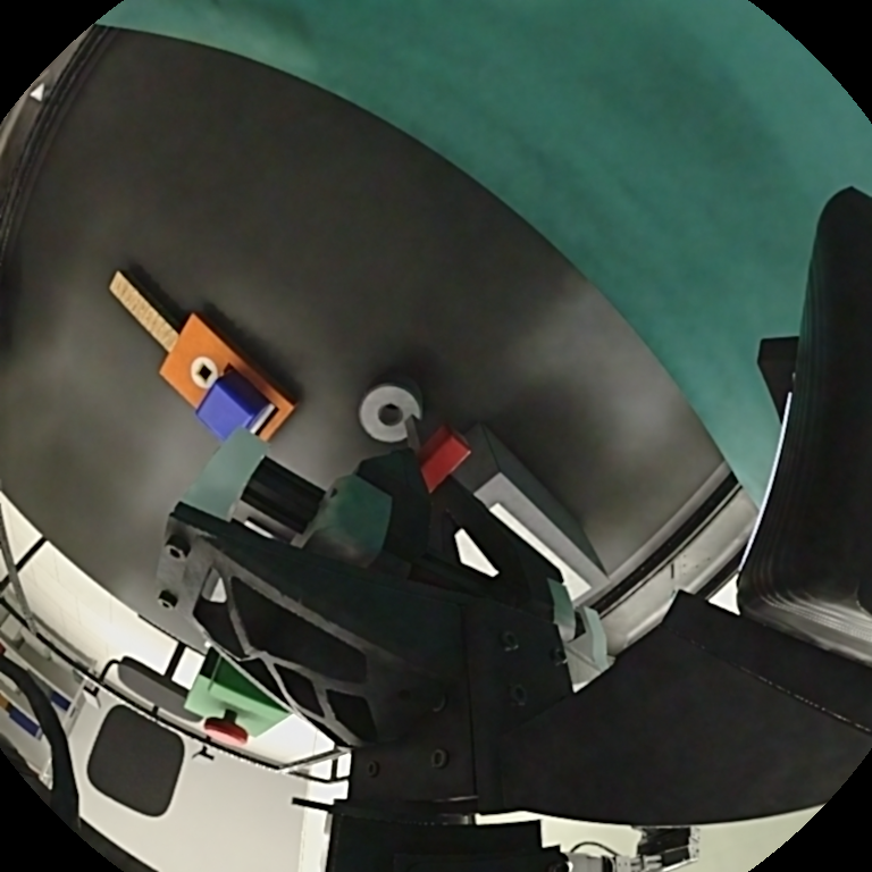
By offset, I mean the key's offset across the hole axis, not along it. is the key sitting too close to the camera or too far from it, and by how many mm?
too close to the camera, 4.4 mm
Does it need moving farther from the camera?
Yes.
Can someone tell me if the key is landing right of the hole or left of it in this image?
It's landing right of it.
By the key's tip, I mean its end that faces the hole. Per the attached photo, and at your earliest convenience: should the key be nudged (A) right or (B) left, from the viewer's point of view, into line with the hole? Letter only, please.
B
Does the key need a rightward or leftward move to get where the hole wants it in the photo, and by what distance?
Leftward, 14.9 mm
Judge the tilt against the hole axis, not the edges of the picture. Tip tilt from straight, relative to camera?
2.9° away from the camera.
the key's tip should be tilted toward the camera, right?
yes
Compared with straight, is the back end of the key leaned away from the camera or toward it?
Toward the camera
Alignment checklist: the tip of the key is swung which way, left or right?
left
